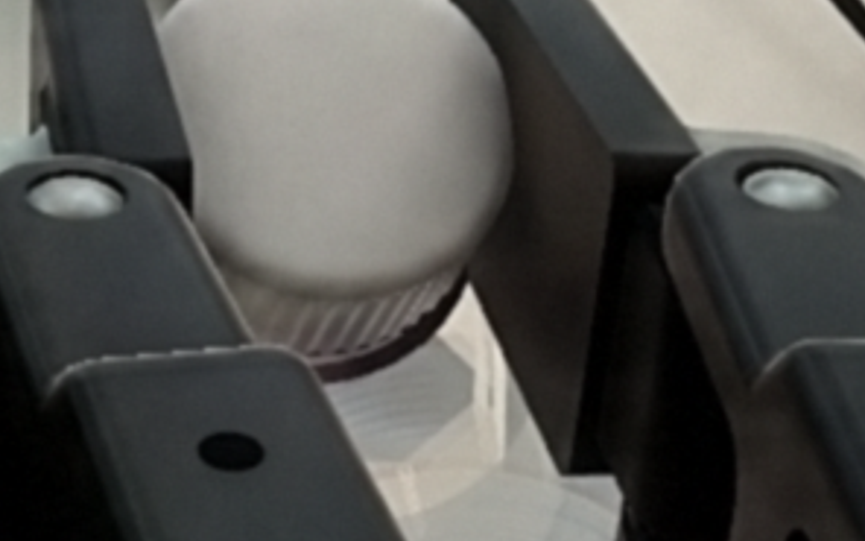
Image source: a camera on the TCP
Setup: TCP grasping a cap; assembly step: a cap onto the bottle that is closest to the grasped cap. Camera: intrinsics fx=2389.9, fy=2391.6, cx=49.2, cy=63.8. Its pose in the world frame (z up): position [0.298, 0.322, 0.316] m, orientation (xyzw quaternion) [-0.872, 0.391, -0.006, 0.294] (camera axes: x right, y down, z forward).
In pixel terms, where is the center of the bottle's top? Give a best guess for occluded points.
[361, 355]
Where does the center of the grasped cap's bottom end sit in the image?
[286, 208]
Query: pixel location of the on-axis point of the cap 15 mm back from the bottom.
[324, 120]
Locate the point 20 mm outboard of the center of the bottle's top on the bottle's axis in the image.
[329, 236]
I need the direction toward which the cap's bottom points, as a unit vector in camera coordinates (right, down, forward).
[-0.08, 0.44, 0.90]
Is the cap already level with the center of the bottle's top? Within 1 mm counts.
no
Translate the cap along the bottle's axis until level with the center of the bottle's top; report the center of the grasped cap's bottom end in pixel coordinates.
[318, 317]
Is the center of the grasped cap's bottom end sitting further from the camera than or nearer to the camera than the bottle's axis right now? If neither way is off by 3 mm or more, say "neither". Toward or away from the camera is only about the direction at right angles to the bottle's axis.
further
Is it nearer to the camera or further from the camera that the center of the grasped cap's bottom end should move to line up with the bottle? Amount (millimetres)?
nearer, 4.1 mm
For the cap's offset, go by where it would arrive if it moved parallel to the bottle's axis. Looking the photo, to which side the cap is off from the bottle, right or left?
Left
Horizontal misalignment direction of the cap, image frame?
left
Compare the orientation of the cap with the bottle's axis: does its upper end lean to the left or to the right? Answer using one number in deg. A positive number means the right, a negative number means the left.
15.8
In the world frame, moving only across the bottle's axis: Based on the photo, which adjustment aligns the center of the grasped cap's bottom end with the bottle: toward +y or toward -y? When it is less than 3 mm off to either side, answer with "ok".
-y
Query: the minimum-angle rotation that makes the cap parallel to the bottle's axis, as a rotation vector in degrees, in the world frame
[-16, -8, 0]
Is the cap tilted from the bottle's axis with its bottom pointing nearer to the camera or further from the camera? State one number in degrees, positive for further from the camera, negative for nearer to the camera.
9.3
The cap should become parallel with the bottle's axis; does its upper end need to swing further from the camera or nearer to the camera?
further
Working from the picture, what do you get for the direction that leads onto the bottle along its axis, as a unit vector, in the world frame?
[0.00, 0.00, -1.00]
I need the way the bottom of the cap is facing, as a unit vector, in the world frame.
[-0.14, 0.28, -0.95]
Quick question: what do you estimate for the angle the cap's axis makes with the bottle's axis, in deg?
18.3°
